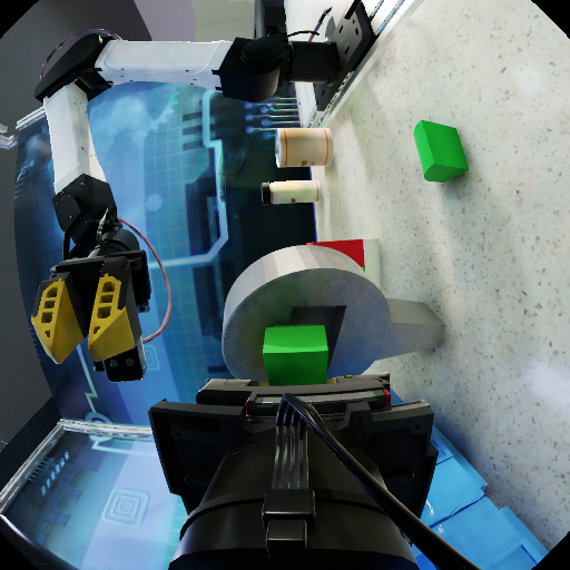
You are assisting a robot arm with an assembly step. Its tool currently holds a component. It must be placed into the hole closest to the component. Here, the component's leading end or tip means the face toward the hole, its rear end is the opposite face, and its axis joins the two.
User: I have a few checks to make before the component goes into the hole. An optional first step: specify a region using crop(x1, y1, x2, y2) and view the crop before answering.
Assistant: crop(240, 260, 420, 440)
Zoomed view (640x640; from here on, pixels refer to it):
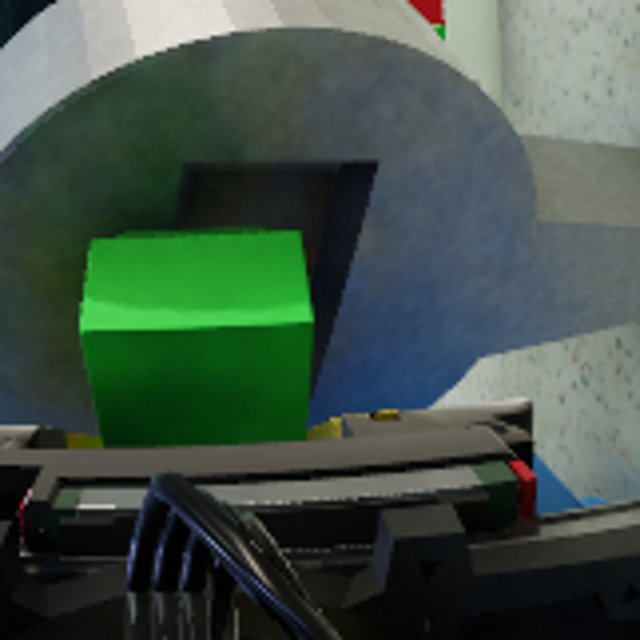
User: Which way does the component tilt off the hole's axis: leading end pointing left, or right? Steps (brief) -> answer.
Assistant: Leading end at [203, 352]
10 mm back along its center line: [204, 396]
If it were straight, that would be at [214, 394]
The difference has a component of 10.1 px left
At about 5.94 px/mm, that's 10.1 / 5.94 = 1.7 mm
Its rear end leans asin(1.7 / 10) = 10° that way, so its leading end points right
So: Right
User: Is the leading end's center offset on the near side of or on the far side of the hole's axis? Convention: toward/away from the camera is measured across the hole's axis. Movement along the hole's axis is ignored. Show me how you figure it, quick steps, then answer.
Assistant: Leading end at [203, 352], hole at [253, 312]
Gap along the axis ≈ 3.0 mm
Pushed straight in, it lands at [201, 340]
Its miss has a component of 12.6 px to the far side
Scale that way ≈ 3.84 px/mm
Offset = 12.6 / 3.84 = 3.3 mm
So: Far side
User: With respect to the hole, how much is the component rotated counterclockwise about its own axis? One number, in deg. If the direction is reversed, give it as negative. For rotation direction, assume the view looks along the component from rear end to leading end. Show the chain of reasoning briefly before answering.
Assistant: Across its leading end, its midline runs from [128, 354] to [279, 348]
Matched to the hole, that would run from [128, 346] to [278, 357]
So it's rolled about 10° counterclockwise
So: 10
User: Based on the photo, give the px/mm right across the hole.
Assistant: 5.7
